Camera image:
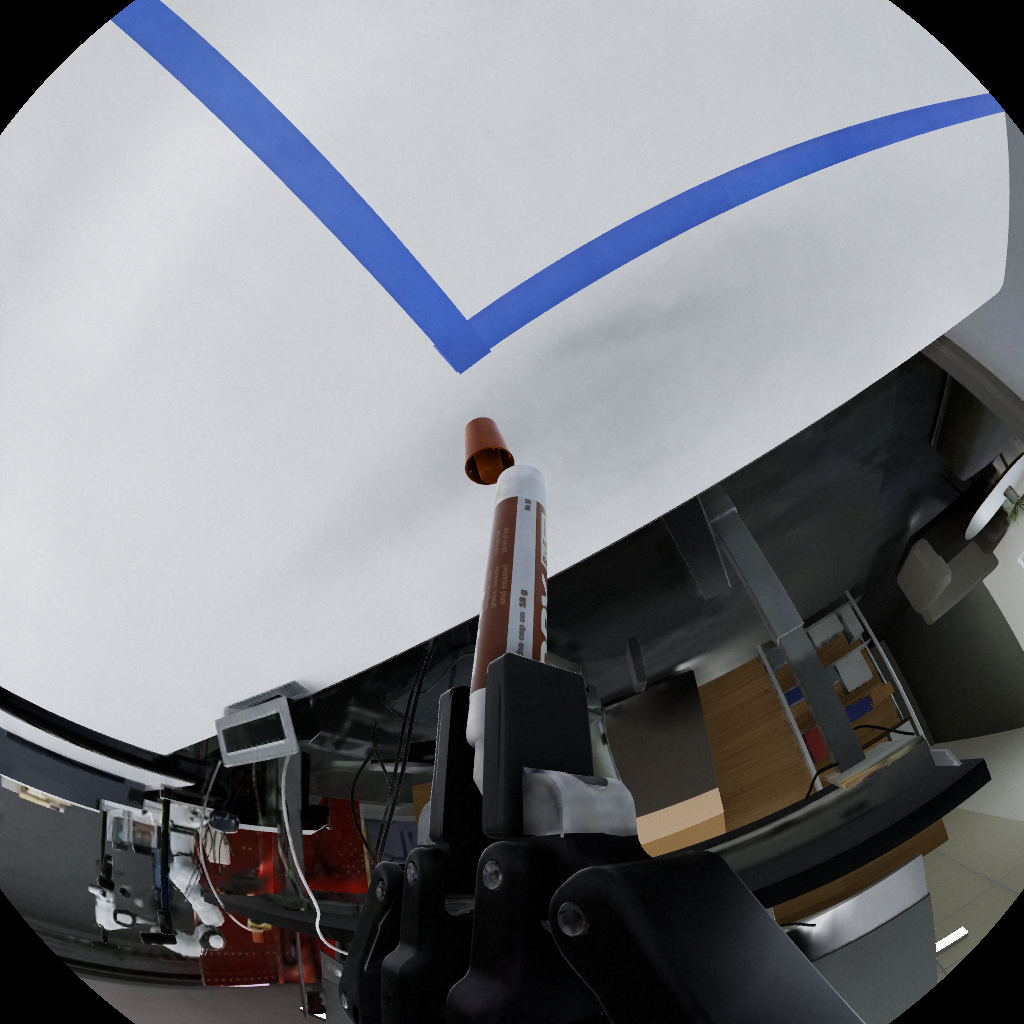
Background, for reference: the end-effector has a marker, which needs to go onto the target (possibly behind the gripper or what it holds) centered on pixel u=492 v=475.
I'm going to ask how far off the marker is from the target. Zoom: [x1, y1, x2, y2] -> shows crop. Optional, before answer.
[450, 430, 570, 550]
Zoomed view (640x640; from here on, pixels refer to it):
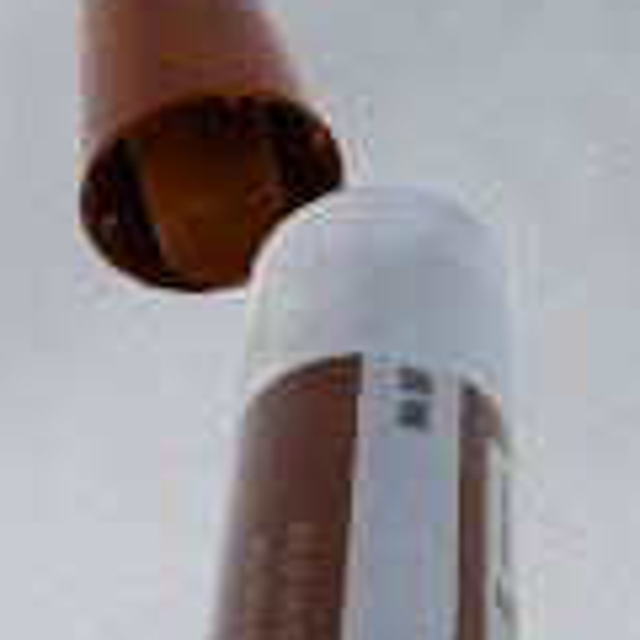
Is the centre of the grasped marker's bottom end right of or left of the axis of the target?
right
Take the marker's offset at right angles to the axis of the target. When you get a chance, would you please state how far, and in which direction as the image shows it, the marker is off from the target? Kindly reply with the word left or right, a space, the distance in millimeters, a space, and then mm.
right 9.5 mm
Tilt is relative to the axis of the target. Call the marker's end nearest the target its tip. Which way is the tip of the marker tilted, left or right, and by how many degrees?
Right, 13 degrees
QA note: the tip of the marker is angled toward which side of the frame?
Right
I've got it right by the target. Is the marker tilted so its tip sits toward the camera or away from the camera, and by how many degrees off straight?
Tip away from the camera, 9°
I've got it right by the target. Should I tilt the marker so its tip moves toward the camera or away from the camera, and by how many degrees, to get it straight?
Tip toward the camera, 9°
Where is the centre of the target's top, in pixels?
(225, 243)
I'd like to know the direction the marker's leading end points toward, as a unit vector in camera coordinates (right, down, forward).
[0.06, -0.65, 0.76]
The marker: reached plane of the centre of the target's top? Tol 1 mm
no
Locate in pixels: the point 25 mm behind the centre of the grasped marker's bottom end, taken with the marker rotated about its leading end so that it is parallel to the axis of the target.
(474, 577)
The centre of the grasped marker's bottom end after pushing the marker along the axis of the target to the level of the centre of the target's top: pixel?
(356, 203)
